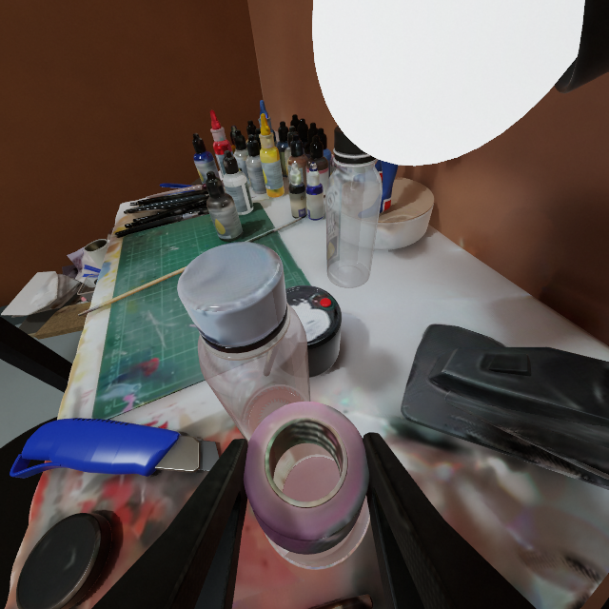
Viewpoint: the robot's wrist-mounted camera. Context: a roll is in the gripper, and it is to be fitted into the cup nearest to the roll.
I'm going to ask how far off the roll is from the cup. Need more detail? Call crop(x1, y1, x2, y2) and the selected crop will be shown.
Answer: crop(170, 369, 410, 609)
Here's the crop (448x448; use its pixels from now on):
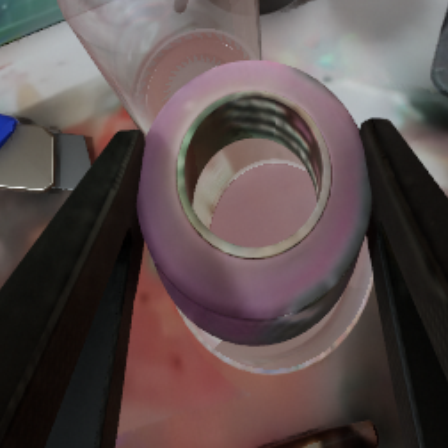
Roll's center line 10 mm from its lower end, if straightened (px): [251, 193]
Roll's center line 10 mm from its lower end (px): [254, 180]
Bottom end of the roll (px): [254, 201]
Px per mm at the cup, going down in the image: 4.8

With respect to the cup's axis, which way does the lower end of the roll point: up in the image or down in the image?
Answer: Down

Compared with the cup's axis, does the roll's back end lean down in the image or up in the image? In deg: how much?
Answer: 12° up
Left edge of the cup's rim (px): [164, 220]
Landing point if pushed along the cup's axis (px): [264, 222]

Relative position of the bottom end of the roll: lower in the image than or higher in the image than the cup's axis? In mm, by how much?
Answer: 0.5 mm lower

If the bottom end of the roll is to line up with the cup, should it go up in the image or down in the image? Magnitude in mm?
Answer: 0.5 mm up
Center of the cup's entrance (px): [267, 219]
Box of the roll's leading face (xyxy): [149, 101, 361, 346]
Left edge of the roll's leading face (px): [150, 200]
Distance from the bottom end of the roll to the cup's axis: 1.1 mm
